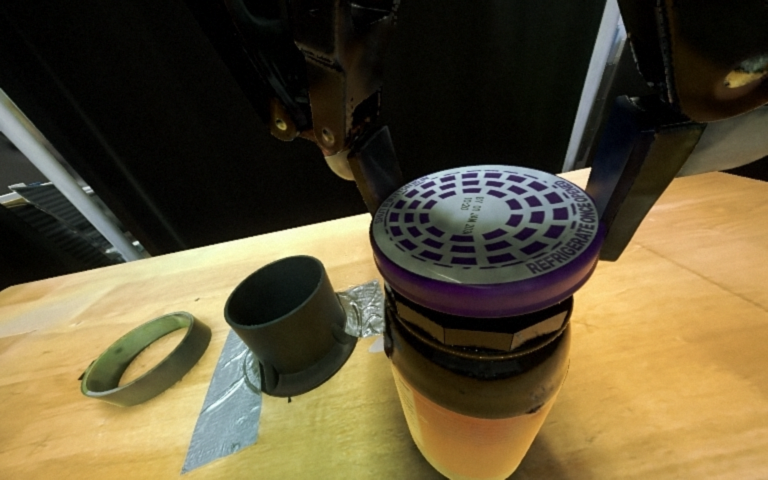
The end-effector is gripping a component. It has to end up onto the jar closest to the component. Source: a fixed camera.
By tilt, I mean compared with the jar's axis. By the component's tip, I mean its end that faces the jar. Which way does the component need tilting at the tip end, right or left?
Left

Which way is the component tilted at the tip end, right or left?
Right

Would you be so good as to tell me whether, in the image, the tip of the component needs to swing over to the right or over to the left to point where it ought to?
It needs to swing 2.1° over to the left.

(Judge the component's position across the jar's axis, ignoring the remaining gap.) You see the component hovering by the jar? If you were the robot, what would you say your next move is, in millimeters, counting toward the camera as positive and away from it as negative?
+4 mm

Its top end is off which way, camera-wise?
Toward the camera.

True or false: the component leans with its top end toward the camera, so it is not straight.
True

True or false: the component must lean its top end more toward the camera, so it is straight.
False
